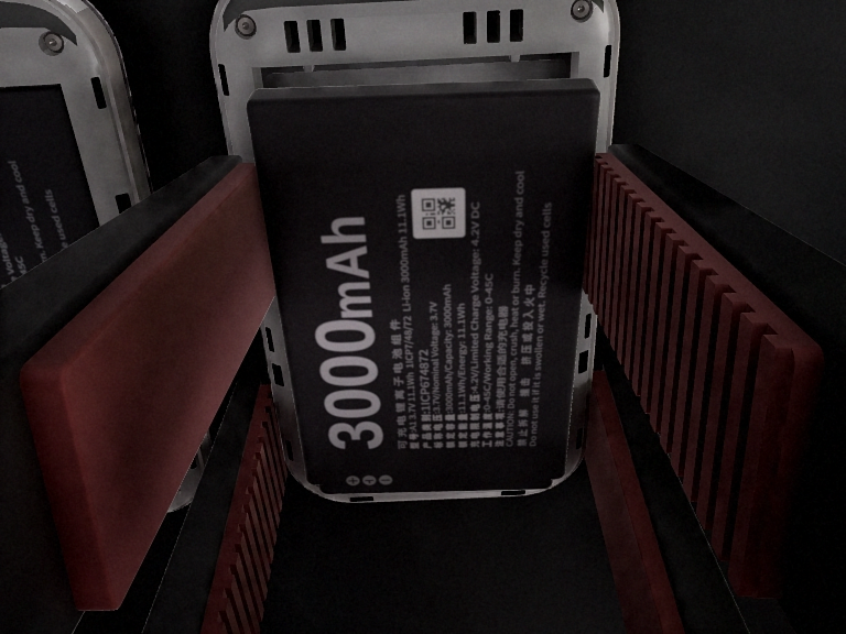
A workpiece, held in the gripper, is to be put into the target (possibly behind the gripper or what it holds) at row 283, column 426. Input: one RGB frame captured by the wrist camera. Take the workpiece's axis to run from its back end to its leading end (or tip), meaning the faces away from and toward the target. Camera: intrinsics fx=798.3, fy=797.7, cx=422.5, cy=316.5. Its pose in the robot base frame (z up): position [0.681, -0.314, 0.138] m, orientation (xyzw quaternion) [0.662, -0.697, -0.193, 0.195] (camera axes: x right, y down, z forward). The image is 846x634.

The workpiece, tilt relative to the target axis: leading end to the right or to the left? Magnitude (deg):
1.0° right
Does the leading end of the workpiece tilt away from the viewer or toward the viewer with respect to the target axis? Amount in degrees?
2.5° toward
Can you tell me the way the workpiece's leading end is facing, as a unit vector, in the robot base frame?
[0.04, -0.02, -1.00]
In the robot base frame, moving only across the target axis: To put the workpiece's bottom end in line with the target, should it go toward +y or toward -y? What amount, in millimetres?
0.4 mm +y
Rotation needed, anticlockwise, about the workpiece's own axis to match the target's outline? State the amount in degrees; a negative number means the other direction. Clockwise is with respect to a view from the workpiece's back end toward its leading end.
+0.8
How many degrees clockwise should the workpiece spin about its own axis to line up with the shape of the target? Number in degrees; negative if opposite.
-0.8
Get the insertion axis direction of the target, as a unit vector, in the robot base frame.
[0.00, 0.00, -1.00]
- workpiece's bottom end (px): (429, 305)
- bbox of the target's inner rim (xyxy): [248, 48, 581, 458]
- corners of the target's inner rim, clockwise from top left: (248, 65), (581, 48), (558, 447), (311, 458)
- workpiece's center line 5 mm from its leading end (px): (430, 322)
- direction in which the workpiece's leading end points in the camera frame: [0.00, -0.56, 0.83]
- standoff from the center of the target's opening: 7.5 mm
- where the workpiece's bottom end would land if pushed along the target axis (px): (428, 283)
